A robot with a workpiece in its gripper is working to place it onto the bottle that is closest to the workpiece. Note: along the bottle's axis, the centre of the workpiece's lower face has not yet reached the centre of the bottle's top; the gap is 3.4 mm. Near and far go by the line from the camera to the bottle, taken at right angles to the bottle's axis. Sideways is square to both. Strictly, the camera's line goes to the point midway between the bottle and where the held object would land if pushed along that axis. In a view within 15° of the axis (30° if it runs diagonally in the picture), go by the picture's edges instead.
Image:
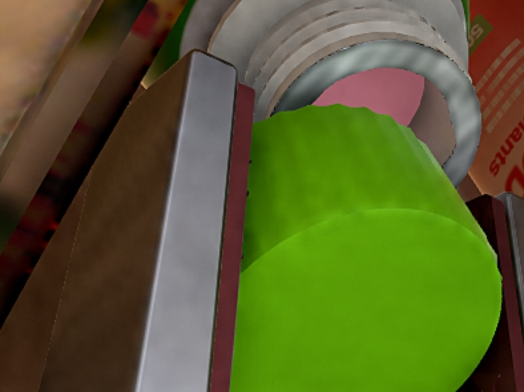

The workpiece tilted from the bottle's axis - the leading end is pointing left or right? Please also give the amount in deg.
2° left

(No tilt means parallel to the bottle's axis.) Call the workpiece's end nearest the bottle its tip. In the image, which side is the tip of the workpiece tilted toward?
Left

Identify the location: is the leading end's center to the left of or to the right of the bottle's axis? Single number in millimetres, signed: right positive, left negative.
-10.5

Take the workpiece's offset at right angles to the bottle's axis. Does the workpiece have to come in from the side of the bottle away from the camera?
Yes

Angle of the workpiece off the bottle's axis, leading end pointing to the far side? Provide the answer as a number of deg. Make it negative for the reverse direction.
-3

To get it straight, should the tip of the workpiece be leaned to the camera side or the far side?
Lean it 3° to the far side.
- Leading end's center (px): [307, 230]
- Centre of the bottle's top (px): [374, 143]
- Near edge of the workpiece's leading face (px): [253, 121]
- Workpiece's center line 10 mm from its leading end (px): [335, 294]
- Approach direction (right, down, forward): [-0.22, -0.38, 0.90]
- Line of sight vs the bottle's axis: 36°
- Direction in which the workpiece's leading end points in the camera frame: [-0.28, -0.41, 0.87]
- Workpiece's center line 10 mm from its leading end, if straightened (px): [329, 292]
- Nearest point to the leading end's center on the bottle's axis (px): [384, 160]
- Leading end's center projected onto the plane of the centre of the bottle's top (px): [300, 211]
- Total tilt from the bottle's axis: 4°
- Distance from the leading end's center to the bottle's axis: 11.3 mm
